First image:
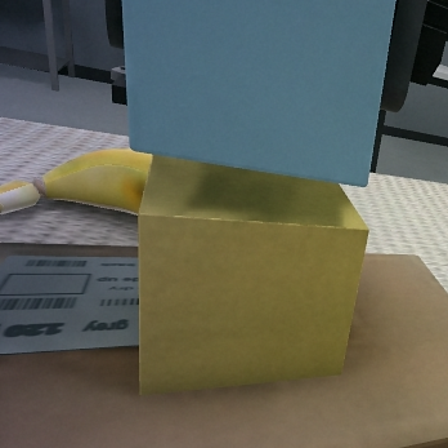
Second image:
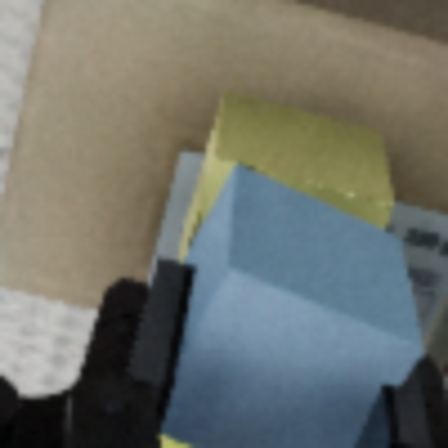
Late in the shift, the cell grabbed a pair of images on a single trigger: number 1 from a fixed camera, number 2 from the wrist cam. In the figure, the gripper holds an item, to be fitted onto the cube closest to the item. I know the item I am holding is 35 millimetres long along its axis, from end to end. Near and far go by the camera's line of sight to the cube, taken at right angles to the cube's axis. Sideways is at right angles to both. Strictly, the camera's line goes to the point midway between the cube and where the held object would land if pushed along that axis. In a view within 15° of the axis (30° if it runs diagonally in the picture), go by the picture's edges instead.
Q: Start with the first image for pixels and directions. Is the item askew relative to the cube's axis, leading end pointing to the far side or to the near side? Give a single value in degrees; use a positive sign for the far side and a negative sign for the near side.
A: -1
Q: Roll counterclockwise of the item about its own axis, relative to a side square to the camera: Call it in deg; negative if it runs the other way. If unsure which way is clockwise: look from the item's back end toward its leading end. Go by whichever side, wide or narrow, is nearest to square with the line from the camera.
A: -3
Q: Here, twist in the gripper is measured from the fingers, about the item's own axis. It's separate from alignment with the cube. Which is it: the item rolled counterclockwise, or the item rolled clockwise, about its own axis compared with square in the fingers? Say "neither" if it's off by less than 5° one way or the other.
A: clockwise
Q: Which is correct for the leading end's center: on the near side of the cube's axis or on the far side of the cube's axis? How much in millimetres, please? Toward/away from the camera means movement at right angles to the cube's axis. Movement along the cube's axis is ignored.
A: 1.9 mm to the near side
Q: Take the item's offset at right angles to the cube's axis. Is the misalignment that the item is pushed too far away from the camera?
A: No
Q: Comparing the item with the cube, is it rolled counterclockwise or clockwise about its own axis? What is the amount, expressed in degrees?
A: 10° clockwise
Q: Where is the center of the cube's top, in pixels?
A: [257, 186]
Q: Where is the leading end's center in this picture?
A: [267, 147]
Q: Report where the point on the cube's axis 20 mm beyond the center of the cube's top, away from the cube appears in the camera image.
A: [265, 79]
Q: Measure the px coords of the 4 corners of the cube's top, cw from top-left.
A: [151, 146], [330, 169], [371, 229], [136, 213]
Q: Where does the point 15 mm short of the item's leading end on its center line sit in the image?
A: [272, 61]
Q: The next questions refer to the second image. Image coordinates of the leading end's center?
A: [276, 272]
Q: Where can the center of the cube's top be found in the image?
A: [278, 260]
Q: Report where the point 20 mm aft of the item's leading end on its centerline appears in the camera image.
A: [277, 335]
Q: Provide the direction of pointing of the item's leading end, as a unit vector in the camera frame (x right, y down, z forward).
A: [0.00, -0.52, 0.85]
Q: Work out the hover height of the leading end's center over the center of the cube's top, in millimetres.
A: 8.5
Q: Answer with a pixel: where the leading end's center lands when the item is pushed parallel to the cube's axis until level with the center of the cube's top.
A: [276, 250]
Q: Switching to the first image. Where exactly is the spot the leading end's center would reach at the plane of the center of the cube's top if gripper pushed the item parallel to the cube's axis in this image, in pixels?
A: [263, 190]
